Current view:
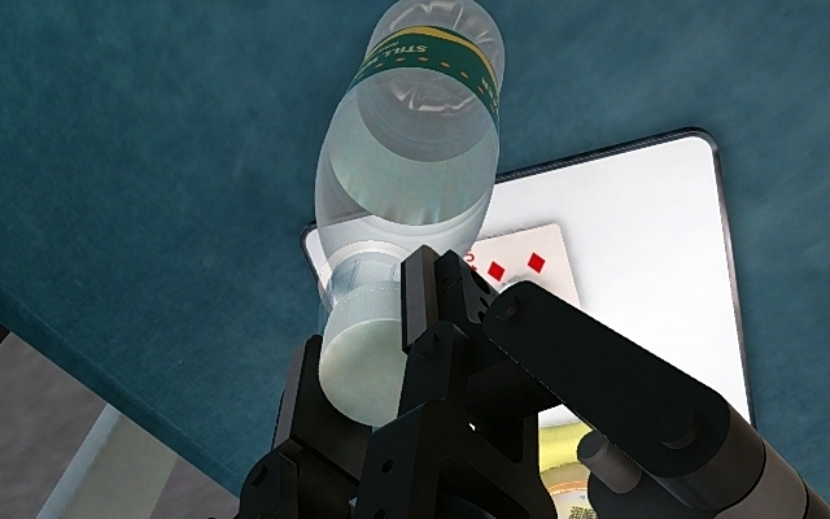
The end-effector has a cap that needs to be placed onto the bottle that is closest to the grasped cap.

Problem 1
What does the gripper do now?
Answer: Tilt the cap's tail end 6° left and 3° farther from the camera, pivoting on its leading end. Move the cap 5.9 mm left and 4.0 mm farther from the camera. Then slide it straight on.
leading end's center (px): (389, 333)
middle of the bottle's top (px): (366, 330)
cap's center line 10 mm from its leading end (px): (389, 359)
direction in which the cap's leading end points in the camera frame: [-0.01, -0.51, 0.86]
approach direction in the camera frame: [0.10, -0.53, 0.84]
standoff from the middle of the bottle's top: 4.3 mm
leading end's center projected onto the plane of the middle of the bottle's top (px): (392, 322)
